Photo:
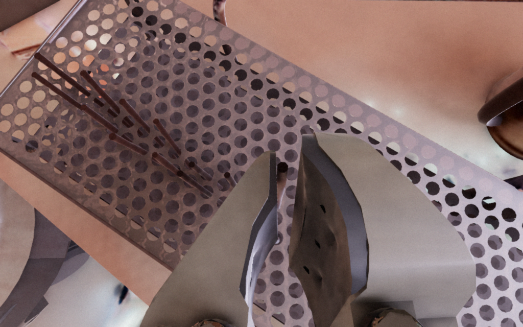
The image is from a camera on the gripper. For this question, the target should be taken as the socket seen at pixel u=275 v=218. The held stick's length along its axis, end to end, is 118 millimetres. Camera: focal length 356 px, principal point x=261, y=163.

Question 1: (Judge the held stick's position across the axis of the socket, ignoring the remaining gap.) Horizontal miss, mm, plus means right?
1.0 mm
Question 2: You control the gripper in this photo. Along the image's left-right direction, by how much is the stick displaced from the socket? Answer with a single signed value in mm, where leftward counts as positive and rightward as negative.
-1.0 mm
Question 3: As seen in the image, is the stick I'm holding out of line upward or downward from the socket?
upward
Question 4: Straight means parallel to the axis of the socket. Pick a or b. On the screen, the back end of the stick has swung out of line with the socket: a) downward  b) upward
a
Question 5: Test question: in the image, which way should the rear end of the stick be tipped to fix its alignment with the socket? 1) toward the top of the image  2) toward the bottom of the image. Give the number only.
1
